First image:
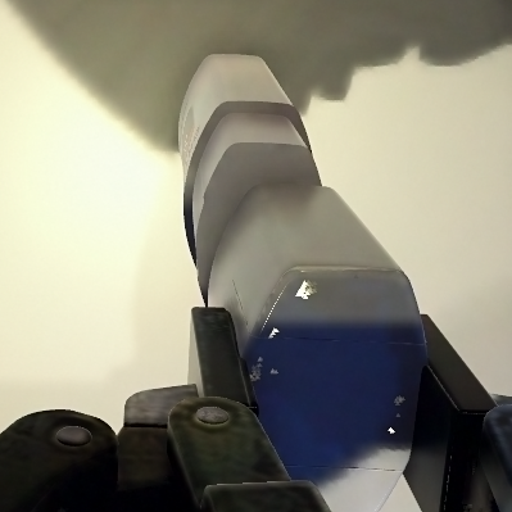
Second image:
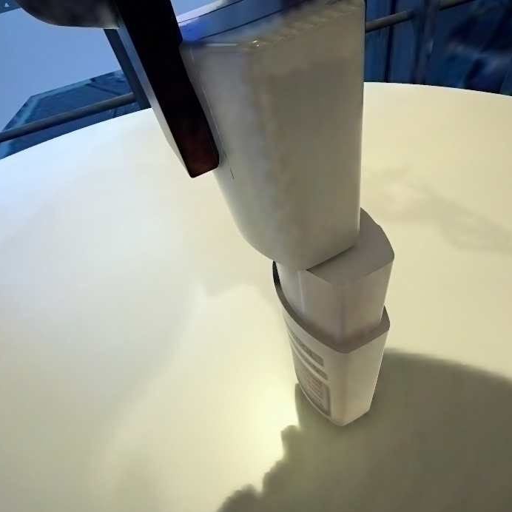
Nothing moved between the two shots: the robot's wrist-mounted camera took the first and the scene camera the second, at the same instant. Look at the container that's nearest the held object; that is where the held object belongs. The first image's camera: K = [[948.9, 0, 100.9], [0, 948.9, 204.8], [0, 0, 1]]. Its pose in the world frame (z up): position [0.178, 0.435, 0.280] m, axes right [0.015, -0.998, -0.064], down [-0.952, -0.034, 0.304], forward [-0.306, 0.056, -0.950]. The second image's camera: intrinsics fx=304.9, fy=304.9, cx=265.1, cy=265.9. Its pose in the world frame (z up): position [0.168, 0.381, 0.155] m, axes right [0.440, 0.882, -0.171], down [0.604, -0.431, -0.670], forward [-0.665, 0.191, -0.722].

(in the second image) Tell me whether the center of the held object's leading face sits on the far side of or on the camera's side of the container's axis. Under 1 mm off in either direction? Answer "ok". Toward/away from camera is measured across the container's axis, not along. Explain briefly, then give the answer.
The second image: leading end at (286, 209), container at (321, 225)
The first image: leading end at (282, 293), container at (259, 241)
Let g be the gap along the axis, d the offset away from the second image's camera, and s the offset to the right in the second image
s ≈ -9.0 mm
In the second image it looks 5.4 mm out along the axis: 0.76 g + 0.65 d + 0.05 s = 5.4
In the first image it looks 1.5 mm across the axis (right is positive): -0.72 d - 0.7 s = 1.5
Solving: g = 2.0 mm, d = 6.7 mm
Answer: far side

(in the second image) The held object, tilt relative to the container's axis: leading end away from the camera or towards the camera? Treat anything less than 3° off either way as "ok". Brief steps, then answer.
Leading end at (286, 209)
30 mm back along its center line: (261, 96)
If it were straight, that would be at (268, 93)
The difference has a component of 1.2 px towards the camera
At about 1.7 px/mm, that's 1.2 / 1.7 = 0.7 mm
Its tail end leans asin(0.7 / 30) = 1° that way, so its leading end points away from the camera
Answer: ok

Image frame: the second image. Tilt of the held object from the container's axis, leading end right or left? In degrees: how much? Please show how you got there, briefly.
Leading end at (286, 209)
30 mm back along its center line: (261, 96)
If it were straight, that would be at (268, 93)
The difference has a component of 6.8 px left
At about 4.79 px/mm, that's 6.8 / 4.79 = 1.4 mm
Its tail end leans asin(1.4 / 30) = 3° that way, so its leading end points right
Answer: right, 3°
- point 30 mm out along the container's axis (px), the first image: (276, 301)
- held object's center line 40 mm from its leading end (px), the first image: (324, 392)
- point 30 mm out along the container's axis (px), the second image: (315, 108)
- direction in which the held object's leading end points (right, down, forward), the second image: [0.22, 0.65, 0.73]
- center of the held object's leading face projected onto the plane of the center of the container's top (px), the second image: (286, 214)
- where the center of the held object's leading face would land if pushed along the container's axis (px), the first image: (281, 289)

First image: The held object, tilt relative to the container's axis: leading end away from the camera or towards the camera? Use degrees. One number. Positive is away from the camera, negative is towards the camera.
-1
